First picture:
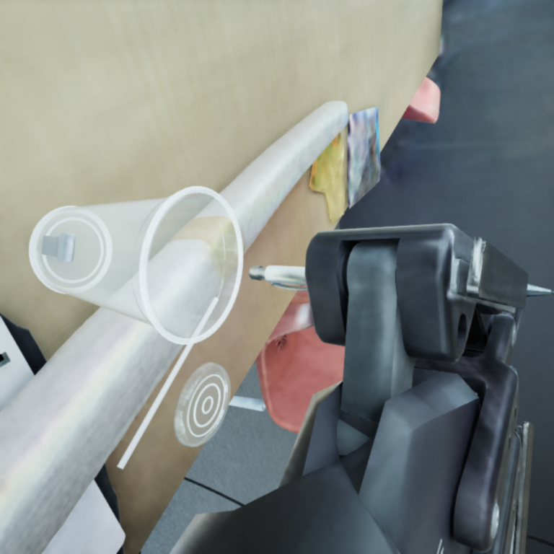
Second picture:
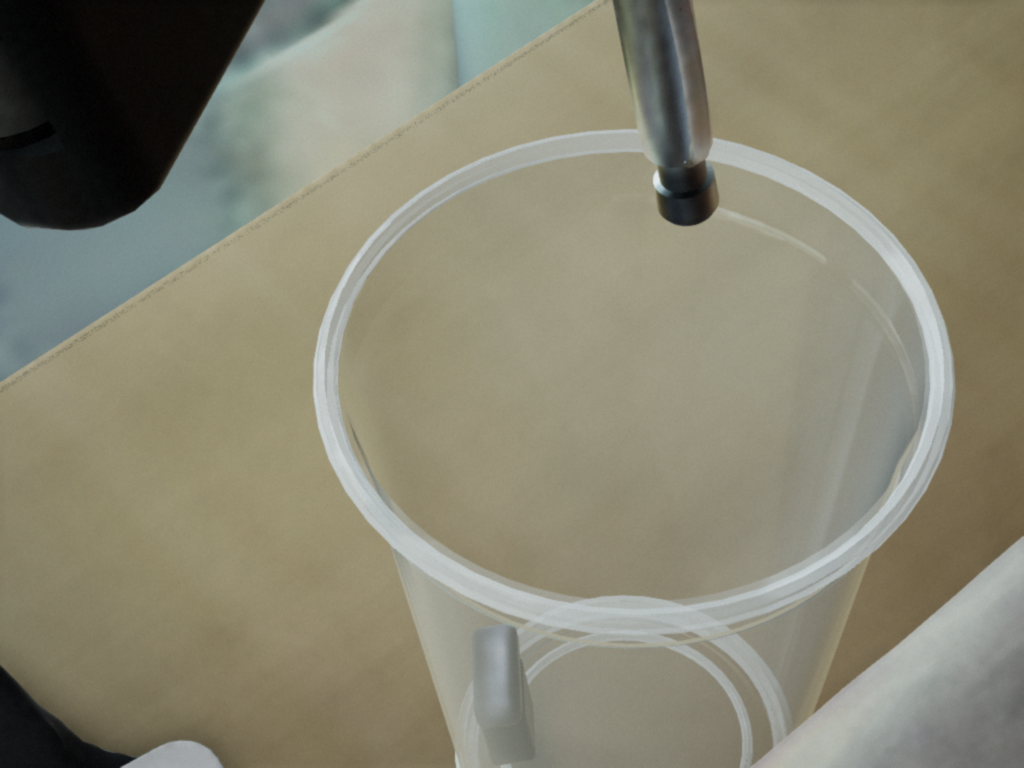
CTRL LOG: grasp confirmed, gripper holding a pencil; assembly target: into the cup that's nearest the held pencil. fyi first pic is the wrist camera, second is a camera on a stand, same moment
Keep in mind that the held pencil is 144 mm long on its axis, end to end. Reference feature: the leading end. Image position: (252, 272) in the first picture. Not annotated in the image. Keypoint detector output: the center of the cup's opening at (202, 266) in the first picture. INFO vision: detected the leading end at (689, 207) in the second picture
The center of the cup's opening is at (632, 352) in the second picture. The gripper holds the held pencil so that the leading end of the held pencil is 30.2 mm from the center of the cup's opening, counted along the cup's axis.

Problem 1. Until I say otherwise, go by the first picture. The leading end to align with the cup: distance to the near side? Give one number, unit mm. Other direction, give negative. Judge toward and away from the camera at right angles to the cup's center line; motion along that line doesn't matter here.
7.3
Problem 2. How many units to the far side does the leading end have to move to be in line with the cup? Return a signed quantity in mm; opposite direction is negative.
-7.3
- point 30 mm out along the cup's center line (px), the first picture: (245, 272)
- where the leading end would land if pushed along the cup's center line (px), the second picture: (682, 348)
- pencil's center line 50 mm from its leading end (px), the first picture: (330, 277)
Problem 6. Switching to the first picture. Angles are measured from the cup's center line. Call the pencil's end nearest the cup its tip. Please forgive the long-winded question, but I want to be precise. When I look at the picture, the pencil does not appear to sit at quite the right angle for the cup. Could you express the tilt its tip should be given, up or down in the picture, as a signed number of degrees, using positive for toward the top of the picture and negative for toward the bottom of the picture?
+3.0°
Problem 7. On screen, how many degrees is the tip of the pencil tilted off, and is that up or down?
3.0°, down
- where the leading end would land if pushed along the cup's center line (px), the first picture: (210, 267)
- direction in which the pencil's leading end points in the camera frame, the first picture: [-0.82, -0.05, 0.57]
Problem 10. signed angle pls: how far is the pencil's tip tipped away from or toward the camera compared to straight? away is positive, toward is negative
+8.8°
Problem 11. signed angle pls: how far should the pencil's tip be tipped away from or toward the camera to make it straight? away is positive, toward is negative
-8.8°
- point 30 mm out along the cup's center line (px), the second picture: (634, 212)
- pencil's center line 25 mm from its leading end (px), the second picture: (664, 67)
